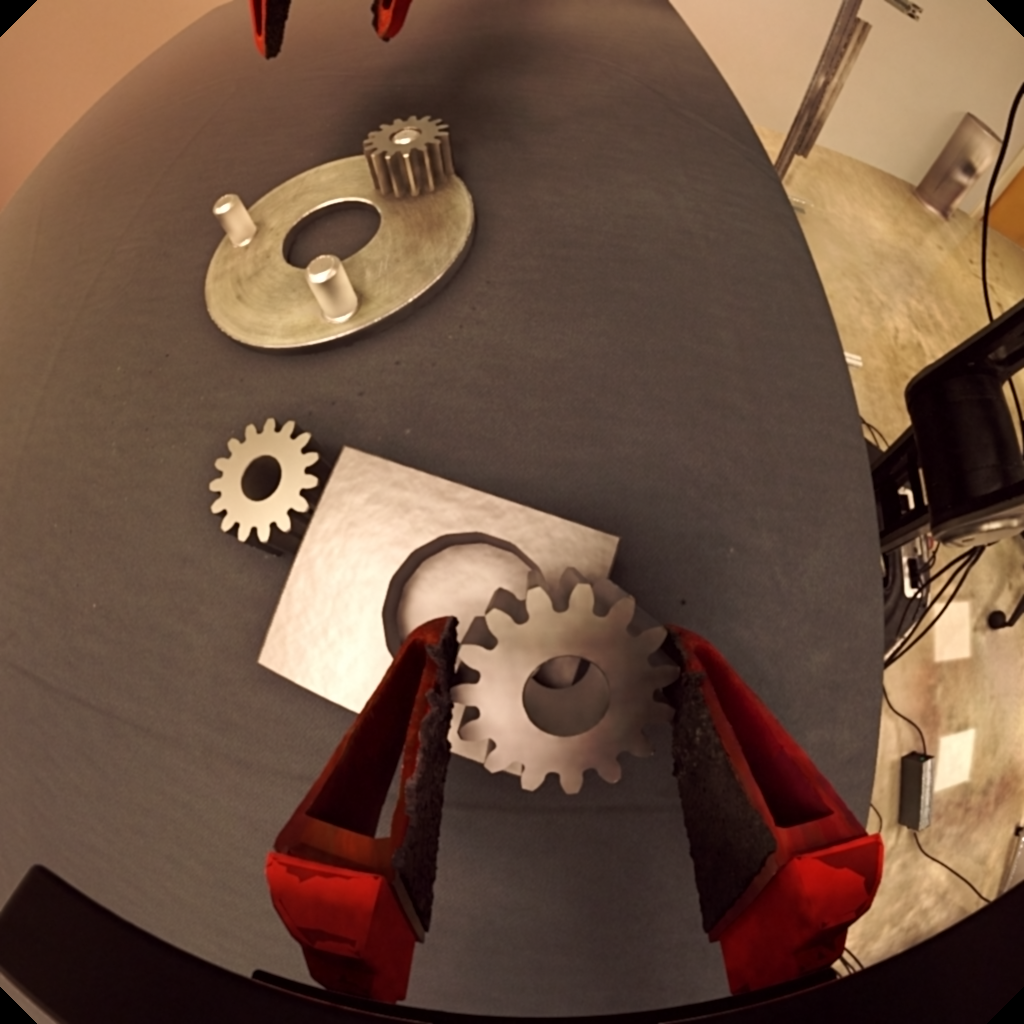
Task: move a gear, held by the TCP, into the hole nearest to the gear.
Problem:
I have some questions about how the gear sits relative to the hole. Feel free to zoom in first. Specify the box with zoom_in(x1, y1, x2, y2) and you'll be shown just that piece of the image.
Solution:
zoom_in(320, 430, 840, 950)
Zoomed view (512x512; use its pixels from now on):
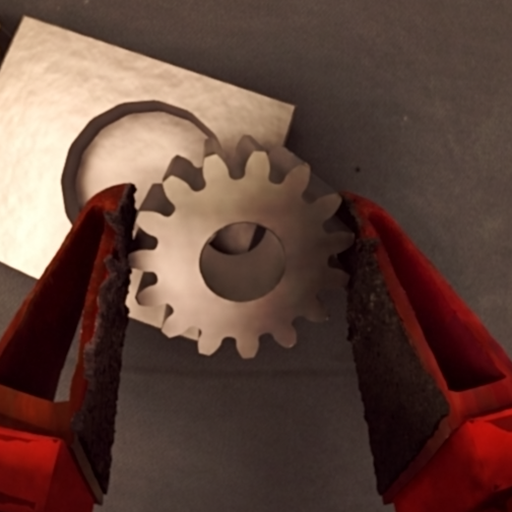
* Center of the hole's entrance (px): x=144, y=184
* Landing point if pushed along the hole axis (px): x=232, y=223
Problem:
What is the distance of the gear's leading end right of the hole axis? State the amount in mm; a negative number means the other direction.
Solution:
21.7
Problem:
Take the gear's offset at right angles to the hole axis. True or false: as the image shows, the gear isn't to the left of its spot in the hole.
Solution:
True
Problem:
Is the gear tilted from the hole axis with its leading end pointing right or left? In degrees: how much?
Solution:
Right, 1°
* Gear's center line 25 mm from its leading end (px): x=242, y=262
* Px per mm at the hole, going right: 4.0
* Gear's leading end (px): x=234, y=224
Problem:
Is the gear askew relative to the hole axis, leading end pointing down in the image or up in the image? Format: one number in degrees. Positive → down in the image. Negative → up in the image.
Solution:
-14
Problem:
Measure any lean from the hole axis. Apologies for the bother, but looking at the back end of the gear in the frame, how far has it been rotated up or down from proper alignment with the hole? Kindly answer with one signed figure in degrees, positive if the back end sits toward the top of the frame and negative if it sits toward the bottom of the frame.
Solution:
-14°
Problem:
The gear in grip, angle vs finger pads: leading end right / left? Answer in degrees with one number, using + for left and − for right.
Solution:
0
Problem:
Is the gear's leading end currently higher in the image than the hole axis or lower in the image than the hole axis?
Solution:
Lower
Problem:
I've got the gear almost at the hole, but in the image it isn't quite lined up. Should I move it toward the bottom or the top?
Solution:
top
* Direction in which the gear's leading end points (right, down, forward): [0.03, 0.01, 1.00]
